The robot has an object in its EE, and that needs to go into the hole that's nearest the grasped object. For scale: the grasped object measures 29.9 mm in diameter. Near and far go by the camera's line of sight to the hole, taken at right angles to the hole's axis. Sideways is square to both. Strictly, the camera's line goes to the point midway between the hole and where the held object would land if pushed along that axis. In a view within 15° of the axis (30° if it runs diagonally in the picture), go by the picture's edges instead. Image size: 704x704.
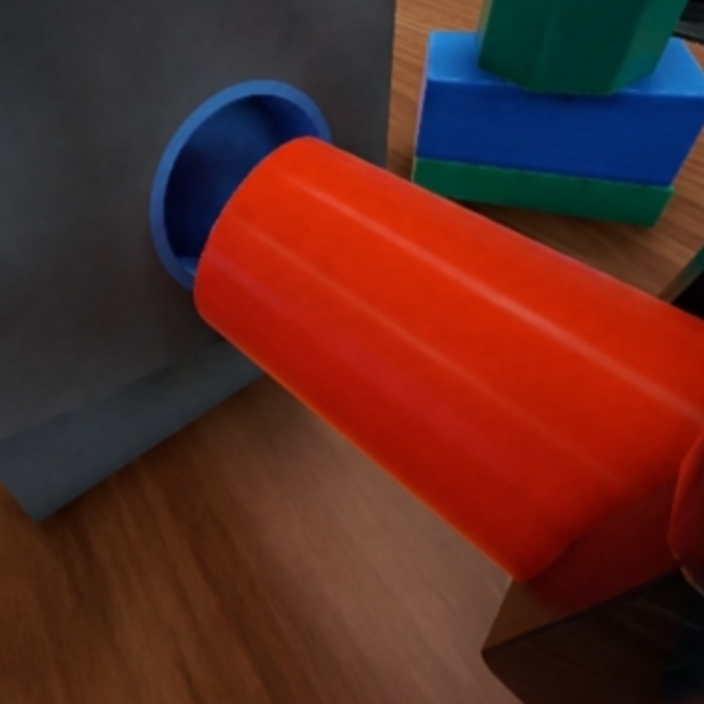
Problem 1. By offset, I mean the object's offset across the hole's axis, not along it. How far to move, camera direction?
1 mm away from the camera.

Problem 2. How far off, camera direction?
1 mm too close to the camera.

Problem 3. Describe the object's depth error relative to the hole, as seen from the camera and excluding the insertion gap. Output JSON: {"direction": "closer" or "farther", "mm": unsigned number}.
{"direction": "closer", "mm": 1}

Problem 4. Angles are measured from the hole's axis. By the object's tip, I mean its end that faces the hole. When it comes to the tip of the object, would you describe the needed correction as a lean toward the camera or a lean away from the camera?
Away

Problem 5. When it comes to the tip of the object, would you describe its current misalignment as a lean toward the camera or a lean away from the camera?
Toward

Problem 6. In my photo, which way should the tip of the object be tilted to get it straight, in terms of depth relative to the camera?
Away from the camera

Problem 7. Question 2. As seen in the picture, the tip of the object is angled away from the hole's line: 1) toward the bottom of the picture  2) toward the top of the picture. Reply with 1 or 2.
2

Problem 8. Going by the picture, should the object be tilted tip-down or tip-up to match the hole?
tip-down

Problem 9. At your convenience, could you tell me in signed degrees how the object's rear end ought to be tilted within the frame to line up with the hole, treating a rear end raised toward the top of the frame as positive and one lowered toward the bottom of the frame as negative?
+3°

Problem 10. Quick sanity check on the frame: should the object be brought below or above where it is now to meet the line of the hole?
Above

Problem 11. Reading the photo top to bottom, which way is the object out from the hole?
Toward the bottom

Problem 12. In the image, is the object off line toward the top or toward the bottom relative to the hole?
Toward the bottom
